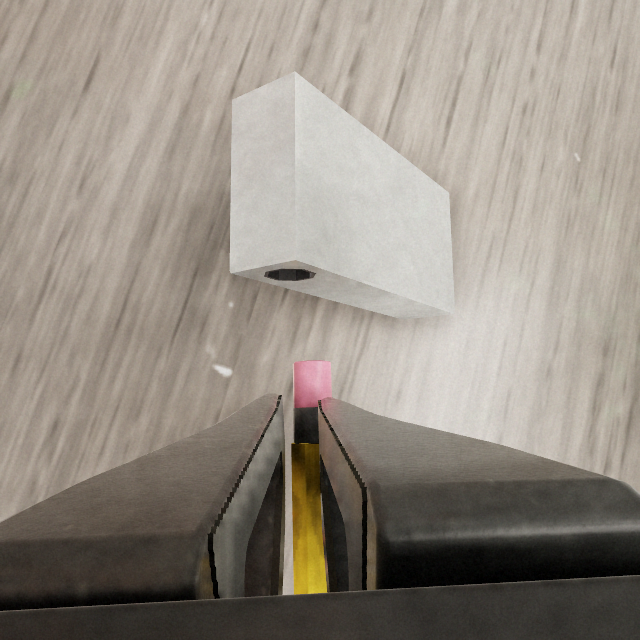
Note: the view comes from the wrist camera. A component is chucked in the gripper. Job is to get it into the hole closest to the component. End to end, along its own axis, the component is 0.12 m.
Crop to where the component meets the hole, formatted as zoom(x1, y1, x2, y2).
zoom(120, 200, 440, 520)
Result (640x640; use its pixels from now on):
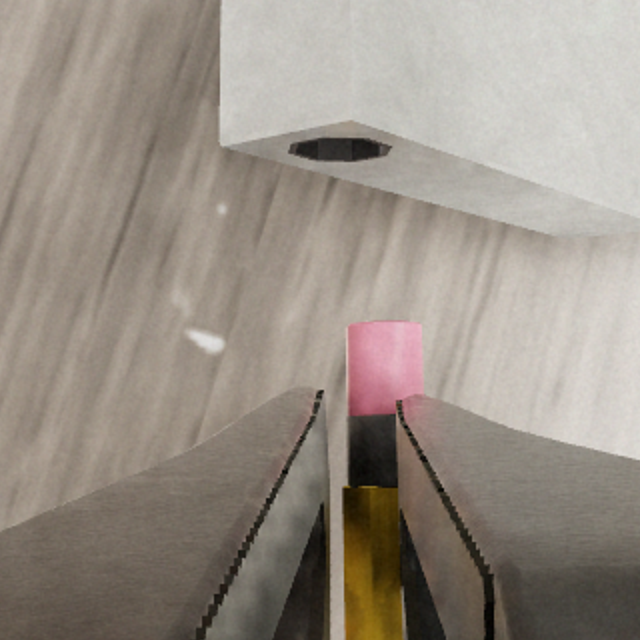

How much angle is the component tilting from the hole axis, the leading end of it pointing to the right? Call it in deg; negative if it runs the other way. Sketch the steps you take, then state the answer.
Leading end at (383, 323)
30 mm back along its center line: (390, 630)
If it were straight, that would be at (386, 630)
The difference has a component of 4.5 px to the right
At about 10.23 px/mm, that's 4.5 / 10.23 = 0.4 mm
Its tail end leans asin(0.4 / 30) = 1° that way, so its leading end points to the left
So: -1

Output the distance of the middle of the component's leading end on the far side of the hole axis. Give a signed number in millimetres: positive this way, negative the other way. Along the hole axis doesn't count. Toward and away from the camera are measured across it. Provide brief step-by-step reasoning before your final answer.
Leading end at (383, 323), hole at (339, 150)
Gap along the axis ≈ 16.3 mm
Pushed straight in, it lands at (381, 168)
Its miss has a component of 18.1 px further from the camera
Scale that way ≈ 2.28 px/mm
Offset = 18.1 / 2.28 = 7.9 mm
So: 7.9
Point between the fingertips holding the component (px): (385, 466)
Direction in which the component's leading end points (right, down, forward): [-0.03, -0.98, 0.17]
